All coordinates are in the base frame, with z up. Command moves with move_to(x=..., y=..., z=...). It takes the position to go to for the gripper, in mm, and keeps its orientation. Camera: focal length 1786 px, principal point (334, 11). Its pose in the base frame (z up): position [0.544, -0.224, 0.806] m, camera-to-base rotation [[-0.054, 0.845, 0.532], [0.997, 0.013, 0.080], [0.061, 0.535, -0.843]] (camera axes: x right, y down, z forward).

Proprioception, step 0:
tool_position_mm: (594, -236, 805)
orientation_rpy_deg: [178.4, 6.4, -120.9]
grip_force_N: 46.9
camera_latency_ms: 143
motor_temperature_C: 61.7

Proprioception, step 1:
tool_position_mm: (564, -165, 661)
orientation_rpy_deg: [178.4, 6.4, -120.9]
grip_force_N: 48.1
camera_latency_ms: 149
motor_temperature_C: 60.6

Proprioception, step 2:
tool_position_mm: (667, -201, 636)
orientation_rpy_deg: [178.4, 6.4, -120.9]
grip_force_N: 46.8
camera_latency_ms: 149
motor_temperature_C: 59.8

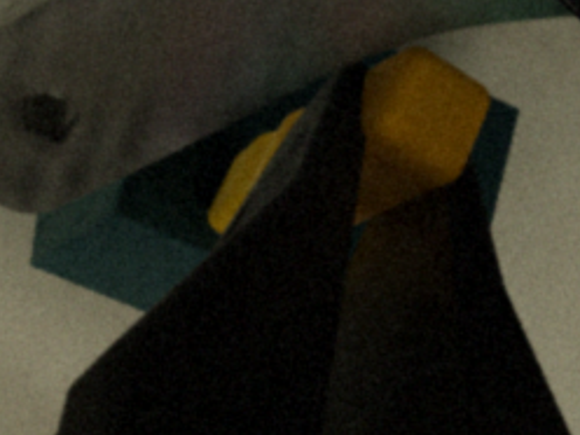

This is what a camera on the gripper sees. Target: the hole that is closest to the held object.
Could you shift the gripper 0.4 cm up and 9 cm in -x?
move_to(x=577, y=-201, z=640)
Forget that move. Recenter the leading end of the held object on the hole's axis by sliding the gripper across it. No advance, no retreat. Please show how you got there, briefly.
Now at (667, -201, 636)
Move by (-3, 1, -5)
x: 667 - 3 = 664
y: -201 + 1 = -200
z: 636 - 5 = 631
So: move_to(x=664, y=-200, z=631)
